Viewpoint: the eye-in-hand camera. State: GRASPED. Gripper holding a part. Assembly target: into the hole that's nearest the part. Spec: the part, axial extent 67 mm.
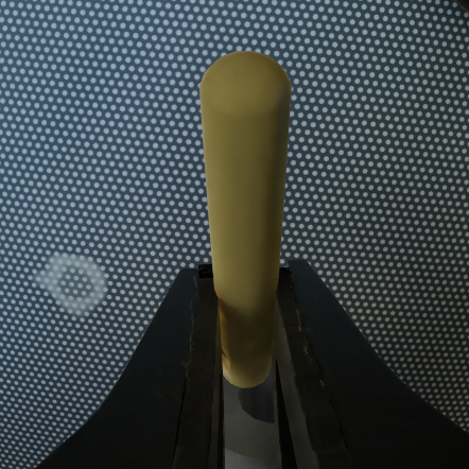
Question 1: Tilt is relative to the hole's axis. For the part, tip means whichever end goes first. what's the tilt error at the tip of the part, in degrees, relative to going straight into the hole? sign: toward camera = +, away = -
-24°

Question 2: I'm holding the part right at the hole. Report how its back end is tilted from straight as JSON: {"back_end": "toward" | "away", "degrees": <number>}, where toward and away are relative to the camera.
{"back_end": "toward", "degrees": 24}

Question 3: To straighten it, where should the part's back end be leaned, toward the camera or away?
It should be leaned away from the camera.

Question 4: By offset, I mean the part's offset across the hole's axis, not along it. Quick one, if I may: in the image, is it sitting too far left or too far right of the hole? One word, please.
left

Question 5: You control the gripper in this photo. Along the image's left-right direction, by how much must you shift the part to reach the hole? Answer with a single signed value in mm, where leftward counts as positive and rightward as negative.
-4.8 mm

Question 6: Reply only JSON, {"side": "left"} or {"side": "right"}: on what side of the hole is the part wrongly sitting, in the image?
{"side": "left"}
